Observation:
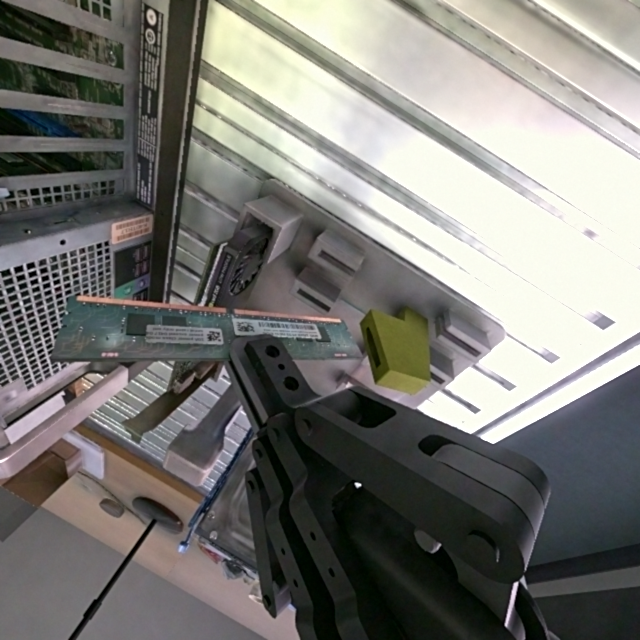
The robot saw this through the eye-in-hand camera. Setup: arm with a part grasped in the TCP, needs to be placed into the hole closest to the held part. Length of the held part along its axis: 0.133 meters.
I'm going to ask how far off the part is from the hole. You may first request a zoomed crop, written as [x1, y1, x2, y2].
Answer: [170, 220, 470, 520]
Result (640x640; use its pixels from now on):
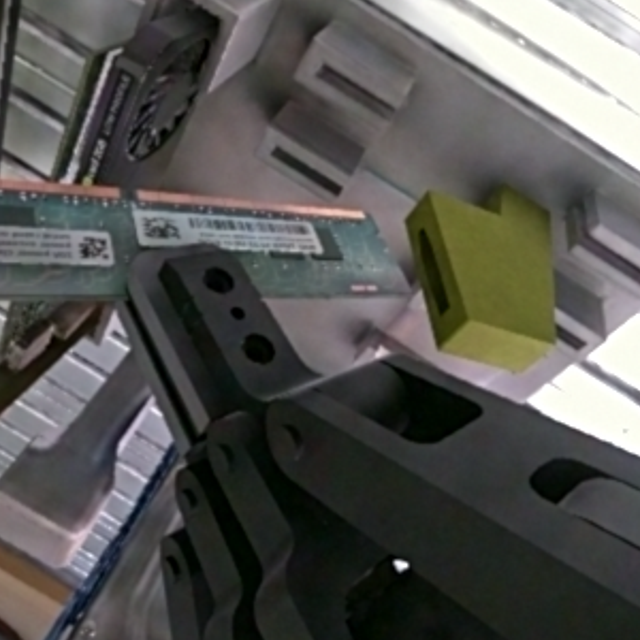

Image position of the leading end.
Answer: (389, 252)

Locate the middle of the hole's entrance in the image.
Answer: (431, 268)

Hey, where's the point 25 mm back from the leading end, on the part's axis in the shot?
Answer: (316, 249)

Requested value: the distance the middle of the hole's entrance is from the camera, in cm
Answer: 18.0 cm

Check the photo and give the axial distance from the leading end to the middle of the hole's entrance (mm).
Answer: 15.1

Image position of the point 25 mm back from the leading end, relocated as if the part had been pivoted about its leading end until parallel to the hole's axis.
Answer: (311, 227)

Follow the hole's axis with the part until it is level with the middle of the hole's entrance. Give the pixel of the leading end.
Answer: (432, 267)

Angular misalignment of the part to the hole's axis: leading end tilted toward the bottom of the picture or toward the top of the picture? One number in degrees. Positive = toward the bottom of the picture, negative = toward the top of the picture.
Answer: -12

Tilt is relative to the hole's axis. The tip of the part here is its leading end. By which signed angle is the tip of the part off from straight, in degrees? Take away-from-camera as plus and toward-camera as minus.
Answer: +13°
